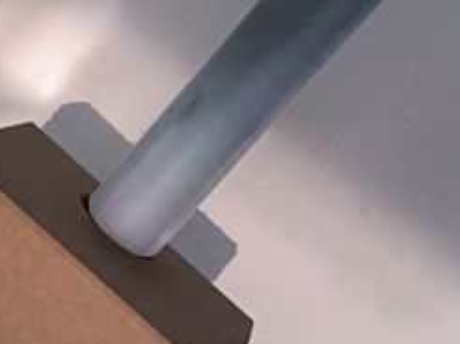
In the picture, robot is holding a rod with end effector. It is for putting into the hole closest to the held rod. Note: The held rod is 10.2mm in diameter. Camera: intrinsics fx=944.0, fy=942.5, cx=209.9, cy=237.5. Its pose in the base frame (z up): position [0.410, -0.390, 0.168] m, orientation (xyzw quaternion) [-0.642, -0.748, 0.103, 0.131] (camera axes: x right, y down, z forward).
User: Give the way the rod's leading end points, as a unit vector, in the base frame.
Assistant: [0.68, -0.53, -0.50]

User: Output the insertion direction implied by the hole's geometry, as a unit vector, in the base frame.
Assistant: [0.69, -0.54, -0.48]

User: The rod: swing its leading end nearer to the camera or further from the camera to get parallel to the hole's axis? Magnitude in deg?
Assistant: 1.5° nearer

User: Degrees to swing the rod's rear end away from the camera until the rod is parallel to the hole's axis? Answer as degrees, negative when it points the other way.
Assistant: +1.5

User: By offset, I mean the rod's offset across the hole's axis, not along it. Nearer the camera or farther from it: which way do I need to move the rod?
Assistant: Farther from it.

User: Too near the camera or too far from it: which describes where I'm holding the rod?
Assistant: Too near the camera.
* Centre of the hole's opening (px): (118,225)
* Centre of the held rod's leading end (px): (119,230)
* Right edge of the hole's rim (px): (155,258)
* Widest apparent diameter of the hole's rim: 98 px
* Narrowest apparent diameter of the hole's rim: 27 px
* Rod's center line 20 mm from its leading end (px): (231,102)
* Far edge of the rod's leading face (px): (127,221)
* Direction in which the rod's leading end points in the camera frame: [-0.65, 0.72, 0.24]
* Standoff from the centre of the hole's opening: 1.2 mm
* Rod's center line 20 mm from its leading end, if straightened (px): (233,102)
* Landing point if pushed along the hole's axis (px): (112,237)
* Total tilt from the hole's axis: 1.5°
